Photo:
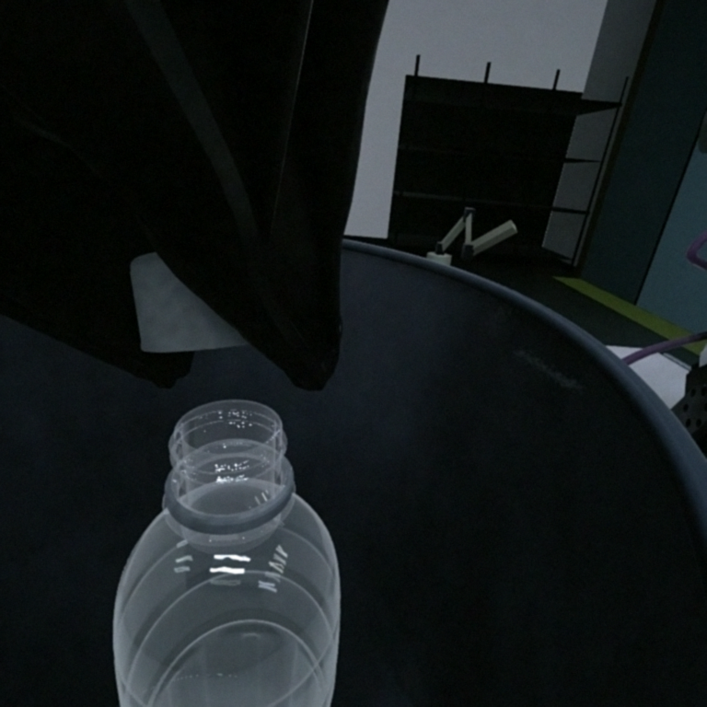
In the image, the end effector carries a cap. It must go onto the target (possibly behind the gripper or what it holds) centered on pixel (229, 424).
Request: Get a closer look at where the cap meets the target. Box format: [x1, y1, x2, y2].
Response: [50, 230, 370, 550]
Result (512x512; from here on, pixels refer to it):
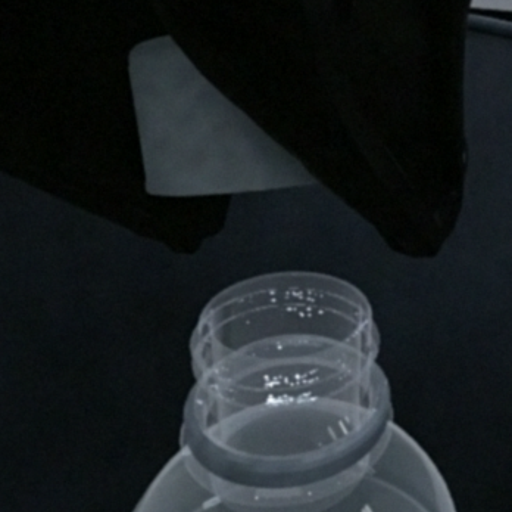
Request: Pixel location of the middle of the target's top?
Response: (288, 312)
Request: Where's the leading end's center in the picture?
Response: (285, 174)
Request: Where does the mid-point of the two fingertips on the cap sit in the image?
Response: (292, 270)
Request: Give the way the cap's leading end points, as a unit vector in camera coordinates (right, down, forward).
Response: [0.09, 0.98, 0.15]
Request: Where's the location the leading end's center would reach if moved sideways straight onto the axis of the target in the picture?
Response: (281, 151)
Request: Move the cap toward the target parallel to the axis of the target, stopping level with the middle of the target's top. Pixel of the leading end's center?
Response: (291, 344)
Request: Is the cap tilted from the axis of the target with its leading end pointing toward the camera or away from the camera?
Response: Toward
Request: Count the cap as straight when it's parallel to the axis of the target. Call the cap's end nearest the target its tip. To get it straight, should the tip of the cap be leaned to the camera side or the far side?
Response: Lean it 17° to the far side.
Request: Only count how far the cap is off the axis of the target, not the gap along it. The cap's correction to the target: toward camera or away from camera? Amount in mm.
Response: Away from camera, 8 mm.
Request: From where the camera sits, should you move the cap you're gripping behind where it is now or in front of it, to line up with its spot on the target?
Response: Behind
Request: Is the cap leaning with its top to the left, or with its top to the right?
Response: Top to the left
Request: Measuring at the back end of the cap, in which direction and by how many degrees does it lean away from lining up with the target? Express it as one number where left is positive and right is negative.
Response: +5°
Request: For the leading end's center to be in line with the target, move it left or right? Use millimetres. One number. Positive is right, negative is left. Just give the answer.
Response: 0
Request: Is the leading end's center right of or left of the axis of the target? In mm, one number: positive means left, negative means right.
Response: 0
